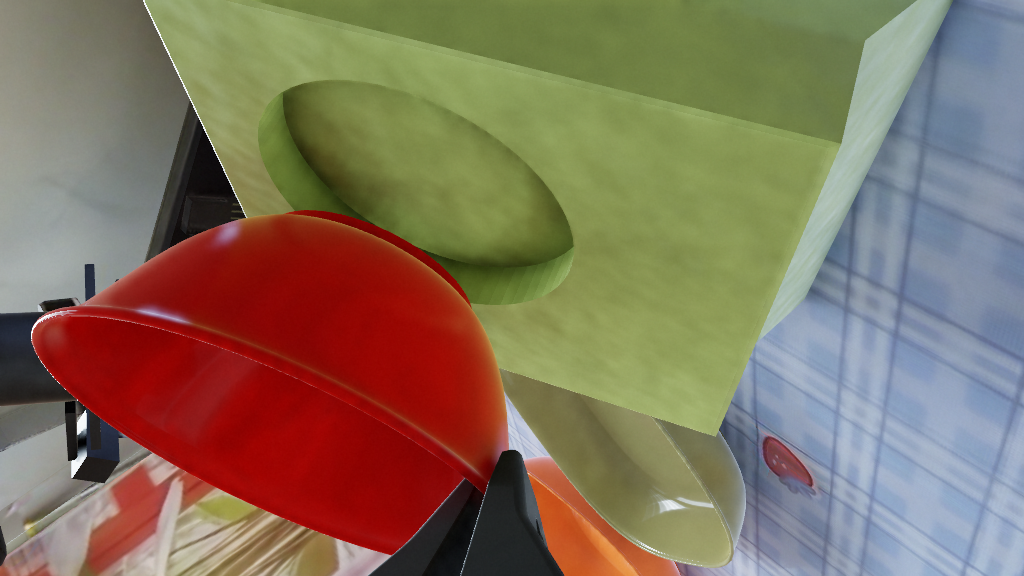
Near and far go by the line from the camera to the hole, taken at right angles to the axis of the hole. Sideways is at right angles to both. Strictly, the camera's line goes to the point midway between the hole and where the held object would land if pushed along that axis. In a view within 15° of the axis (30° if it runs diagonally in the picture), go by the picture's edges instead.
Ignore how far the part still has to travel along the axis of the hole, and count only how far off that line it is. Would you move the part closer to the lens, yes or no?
Yes
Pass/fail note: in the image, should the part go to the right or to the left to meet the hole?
To the right
